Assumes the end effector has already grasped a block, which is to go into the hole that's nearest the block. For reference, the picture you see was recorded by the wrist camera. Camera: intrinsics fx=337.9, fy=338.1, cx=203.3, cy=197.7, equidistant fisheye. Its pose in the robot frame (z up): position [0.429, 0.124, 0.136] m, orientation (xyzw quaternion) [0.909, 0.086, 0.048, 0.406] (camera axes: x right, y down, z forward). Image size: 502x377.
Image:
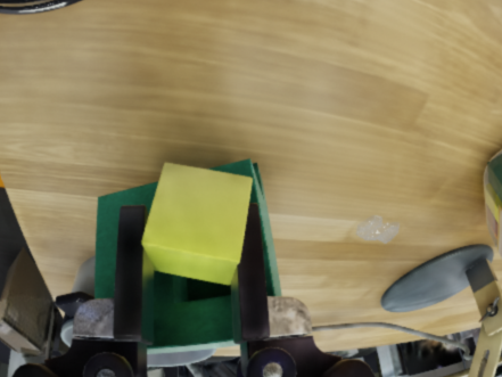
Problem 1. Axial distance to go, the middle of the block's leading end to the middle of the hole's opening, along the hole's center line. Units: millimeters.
8 mm
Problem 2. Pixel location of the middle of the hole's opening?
(207, 261)
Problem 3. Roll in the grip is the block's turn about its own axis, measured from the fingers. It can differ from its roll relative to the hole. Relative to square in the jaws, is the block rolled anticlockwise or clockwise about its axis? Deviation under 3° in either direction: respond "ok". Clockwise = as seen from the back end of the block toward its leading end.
Clockwise
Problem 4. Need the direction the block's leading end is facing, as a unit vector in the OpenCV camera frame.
[-0.02, 0.46, 0.89]
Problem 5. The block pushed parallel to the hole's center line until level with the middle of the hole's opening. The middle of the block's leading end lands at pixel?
(205, 248)
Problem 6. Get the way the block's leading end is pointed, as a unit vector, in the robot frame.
[0.18, -0.95, -0.24]
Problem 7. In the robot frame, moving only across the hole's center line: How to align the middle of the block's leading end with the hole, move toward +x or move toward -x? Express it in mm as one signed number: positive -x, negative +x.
-1
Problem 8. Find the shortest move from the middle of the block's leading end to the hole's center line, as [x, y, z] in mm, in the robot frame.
[0.7, -0.9, 4.5]
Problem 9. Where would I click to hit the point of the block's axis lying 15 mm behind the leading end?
(199, 224)
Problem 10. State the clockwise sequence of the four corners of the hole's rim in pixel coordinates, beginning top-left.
(169, 233), (239, 219), (249, 291), (174, 303)
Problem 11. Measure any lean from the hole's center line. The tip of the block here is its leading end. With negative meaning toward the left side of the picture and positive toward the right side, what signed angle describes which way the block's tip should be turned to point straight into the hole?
+18.0°
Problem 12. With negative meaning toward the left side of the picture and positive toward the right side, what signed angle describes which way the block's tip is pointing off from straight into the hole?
-18.0°
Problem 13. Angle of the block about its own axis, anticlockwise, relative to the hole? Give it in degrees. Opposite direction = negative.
-16.6
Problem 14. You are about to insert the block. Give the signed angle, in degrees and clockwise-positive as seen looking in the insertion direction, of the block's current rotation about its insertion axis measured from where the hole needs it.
+16.6°
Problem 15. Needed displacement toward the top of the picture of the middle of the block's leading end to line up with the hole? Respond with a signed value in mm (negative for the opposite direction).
-5
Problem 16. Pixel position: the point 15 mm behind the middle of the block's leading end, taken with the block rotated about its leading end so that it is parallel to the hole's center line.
(183, 226)
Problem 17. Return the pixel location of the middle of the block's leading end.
(199, 242)
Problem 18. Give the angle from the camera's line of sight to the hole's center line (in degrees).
22.7°
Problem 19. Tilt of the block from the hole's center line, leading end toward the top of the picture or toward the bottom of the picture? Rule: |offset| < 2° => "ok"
ok
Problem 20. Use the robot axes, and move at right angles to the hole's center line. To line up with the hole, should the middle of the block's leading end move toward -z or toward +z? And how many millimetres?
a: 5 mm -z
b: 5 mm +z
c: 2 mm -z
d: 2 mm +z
b
